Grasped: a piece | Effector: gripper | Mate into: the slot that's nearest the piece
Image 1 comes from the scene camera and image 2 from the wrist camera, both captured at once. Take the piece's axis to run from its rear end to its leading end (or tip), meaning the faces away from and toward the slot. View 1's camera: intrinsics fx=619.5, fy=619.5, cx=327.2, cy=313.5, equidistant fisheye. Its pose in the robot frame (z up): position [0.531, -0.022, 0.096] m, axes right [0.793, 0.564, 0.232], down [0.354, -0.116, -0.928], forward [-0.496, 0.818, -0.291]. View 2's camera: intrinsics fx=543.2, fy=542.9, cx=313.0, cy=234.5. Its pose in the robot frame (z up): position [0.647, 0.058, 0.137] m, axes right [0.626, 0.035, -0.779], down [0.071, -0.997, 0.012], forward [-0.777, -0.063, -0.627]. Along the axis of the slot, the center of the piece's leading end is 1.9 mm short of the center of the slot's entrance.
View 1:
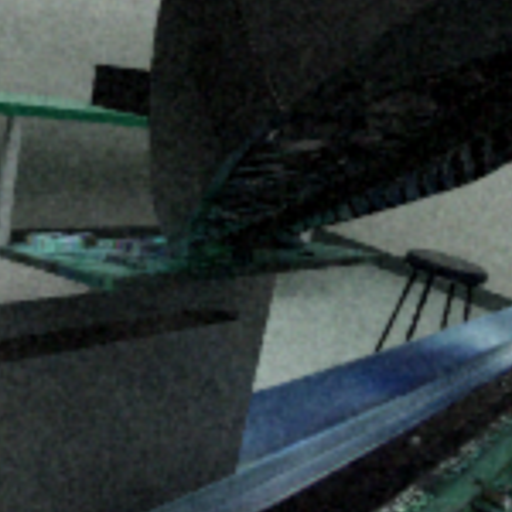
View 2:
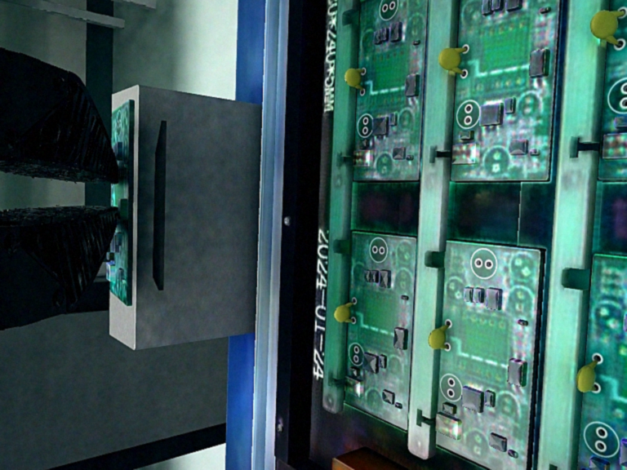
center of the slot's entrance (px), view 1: (128, 329)
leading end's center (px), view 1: (151, 237)
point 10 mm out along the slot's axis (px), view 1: (159, 348)
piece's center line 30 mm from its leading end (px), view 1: (272, 260)
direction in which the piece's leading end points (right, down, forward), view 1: [-0.82, -0.20, 0.53]
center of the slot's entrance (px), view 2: (159, 206)
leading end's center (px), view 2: (110, 202)
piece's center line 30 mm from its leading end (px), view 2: (126, 203)
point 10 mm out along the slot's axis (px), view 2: (170, 207)
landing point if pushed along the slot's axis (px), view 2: (109, 202)
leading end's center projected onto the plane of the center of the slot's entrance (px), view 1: (146, 234)
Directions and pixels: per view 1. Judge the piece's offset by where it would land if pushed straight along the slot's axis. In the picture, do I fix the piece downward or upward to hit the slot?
Fix it downward in the picture.
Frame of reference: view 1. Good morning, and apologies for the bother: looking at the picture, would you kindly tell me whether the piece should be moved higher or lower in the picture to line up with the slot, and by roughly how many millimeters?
Lower, by 18 mm
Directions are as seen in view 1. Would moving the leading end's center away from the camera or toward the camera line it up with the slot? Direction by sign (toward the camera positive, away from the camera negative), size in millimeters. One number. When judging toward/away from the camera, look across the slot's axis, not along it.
-8
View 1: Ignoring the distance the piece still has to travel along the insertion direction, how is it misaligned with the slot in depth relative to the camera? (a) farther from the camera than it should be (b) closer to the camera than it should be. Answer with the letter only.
b
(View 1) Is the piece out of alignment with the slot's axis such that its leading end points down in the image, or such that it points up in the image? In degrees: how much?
down, 8.2°
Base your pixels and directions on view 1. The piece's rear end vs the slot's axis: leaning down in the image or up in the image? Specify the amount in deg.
up, 8.2°
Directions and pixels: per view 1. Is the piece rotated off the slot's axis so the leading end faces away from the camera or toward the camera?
away
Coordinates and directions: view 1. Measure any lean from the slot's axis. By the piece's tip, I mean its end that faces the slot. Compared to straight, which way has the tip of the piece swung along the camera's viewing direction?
Away from the camera
